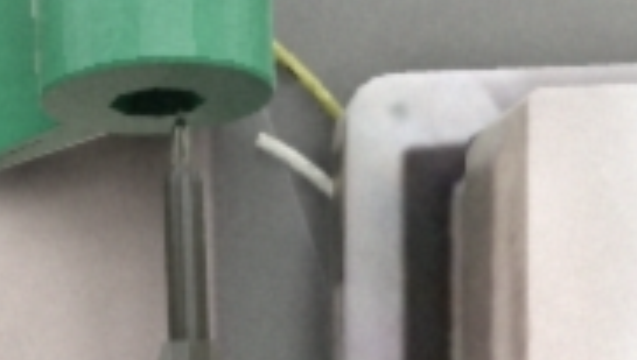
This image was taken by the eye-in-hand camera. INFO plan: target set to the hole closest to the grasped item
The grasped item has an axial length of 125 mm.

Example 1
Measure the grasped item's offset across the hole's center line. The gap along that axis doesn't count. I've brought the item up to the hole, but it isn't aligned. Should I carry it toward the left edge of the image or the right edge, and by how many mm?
The left edge, 2.9 mm
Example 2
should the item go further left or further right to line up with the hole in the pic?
further left
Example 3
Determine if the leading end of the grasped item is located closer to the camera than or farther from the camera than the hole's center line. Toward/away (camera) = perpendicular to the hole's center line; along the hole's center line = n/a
Closer
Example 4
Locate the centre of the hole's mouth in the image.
(157, 103)
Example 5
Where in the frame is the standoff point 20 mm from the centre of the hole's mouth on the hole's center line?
(165, 253)
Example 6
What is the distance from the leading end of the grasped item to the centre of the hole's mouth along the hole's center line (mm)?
2.1 mm
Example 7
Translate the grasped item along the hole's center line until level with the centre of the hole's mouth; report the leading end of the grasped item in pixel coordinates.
(178, 94)
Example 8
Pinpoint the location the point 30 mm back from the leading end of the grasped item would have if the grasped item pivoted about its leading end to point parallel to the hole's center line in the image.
(191, 340)
